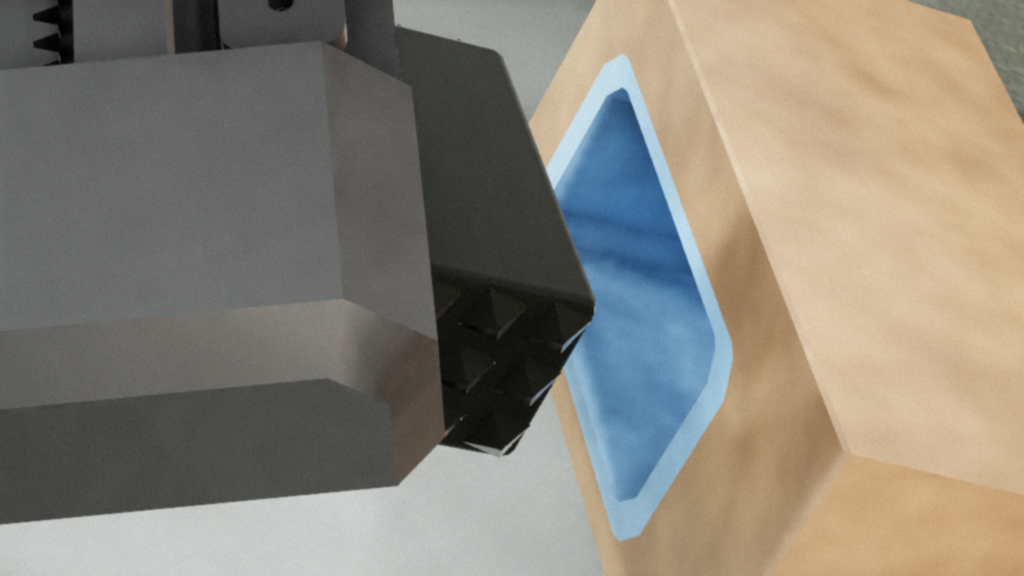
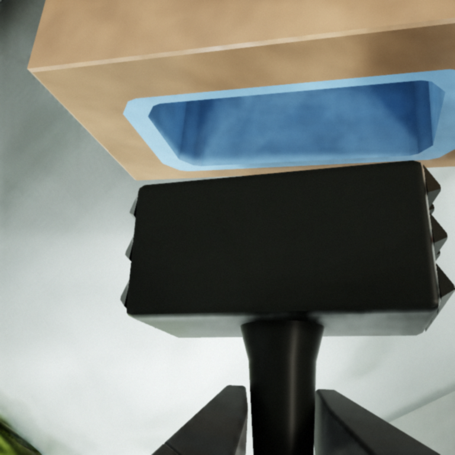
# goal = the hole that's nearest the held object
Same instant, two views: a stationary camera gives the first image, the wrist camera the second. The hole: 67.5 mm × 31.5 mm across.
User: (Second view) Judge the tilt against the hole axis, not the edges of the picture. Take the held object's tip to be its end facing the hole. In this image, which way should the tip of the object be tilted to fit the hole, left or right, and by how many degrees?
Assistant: Right, 3 degrees

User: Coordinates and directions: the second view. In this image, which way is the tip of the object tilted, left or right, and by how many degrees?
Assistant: Left, 3 degrees

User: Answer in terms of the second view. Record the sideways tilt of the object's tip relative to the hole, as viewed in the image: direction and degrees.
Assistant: Left, 3°

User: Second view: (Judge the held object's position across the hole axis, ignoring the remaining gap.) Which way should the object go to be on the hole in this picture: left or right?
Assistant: right
